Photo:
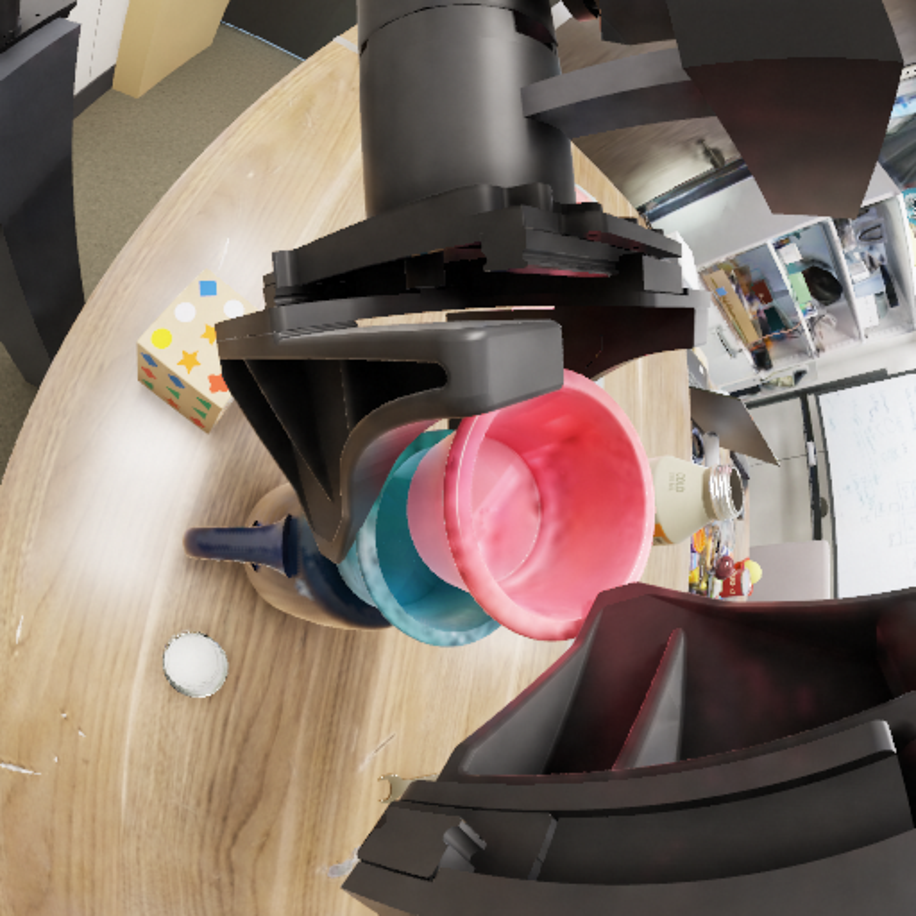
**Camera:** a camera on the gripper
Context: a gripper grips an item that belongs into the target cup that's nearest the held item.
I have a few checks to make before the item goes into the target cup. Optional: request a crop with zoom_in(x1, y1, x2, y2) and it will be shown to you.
zoom_in(220, 350, 660, 790)
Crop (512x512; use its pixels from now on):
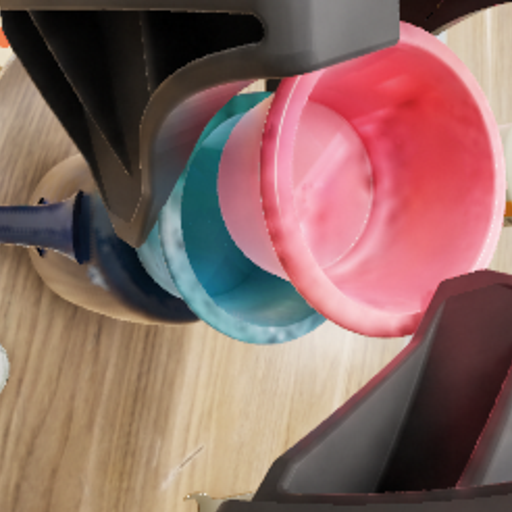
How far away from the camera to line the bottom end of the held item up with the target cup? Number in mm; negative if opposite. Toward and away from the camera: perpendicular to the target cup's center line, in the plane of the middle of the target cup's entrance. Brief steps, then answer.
Leading end at [301, 185], target cup at [279, 217]
Gap along the axis ≈ 7.2 mm
Pushed straight in, it lands at [285, 187]
Its miss has a component of 8.6 px farther from the camera
Scale that way ≈ 2.64 px/mm
Offset = 8.6 / 2.64 = 3.3 mm
Answer: -3.3
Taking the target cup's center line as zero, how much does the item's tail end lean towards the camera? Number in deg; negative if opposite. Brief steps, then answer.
If it were straight, the item would be seen about 41° from end-on
It's seen about 31° from end-on
Its tail end leans 41 - 31 = 10° closer to the camera, so its leading end points farther from the camera
Answer: 10
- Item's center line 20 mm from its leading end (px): [341, 182]
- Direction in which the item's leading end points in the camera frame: [-0.48, 0.14, 0.87]
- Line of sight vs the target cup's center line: 38 deg
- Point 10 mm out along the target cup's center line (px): [302, 215]
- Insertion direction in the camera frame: [-0.61, 0.18, 0.77]
